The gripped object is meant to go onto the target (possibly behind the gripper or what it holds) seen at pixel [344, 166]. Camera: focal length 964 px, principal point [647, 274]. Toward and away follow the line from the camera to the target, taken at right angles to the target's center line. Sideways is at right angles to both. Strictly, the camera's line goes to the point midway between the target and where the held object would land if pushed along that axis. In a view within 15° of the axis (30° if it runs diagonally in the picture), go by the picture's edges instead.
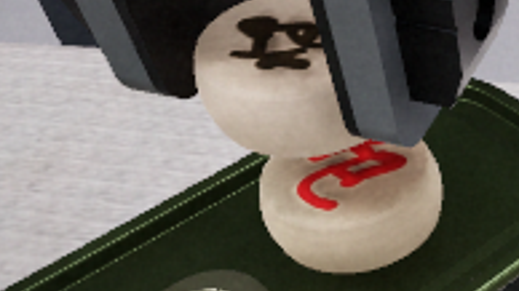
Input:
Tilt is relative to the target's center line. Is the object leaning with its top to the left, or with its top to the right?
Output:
Top to the right
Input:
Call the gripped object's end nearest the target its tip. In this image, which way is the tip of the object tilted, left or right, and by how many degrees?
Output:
Left, 2 degrees
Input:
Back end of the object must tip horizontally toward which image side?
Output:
Left
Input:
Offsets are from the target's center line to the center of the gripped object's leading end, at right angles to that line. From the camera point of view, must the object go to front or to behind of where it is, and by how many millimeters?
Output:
To behind, 1.5 mm
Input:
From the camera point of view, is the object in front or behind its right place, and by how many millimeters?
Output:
In front, 1.5 mm
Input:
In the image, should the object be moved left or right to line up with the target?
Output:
Right
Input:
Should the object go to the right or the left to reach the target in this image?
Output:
The right
